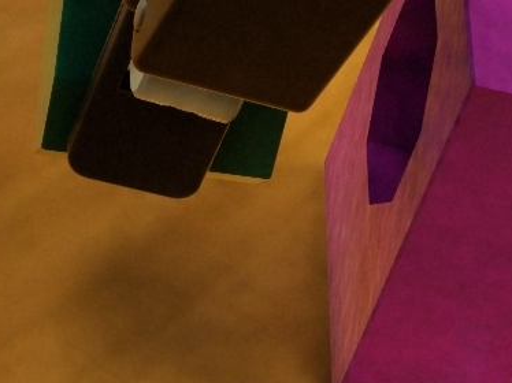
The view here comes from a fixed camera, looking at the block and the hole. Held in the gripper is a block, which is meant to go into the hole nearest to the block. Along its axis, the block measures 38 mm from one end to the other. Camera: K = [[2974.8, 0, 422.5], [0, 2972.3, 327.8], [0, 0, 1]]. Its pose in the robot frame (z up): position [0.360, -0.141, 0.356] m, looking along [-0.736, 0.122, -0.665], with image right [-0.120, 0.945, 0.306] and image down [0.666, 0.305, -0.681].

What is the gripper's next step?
Swing the block's tail end 4 degrees toward the top of the picture and 3 degrees to the near side, pivoting on its leading end. Shift the block 0.7 mm toward the top of the picture. Then guide it straight in.
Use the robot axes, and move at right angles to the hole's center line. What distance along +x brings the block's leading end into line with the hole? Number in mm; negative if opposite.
-0.5
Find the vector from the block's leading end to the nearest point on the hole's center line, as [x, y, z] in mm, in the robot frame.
[-0.5, -0.1, 0.5]
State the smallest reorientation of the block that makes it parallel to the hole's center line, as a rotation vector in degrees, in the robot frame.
[-5, -1, 0]
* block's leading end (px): (277, 70)
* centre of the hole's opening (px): (400, 92)
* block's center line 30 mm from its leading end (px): (99, 45)
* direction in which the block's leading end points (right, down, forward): [0.97, 0.12, 0.20]
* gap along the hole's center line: 21.3 mm
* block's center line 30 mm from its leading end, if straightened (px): (101, 33)
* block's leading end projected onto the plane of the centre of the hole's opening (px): (399, 96)
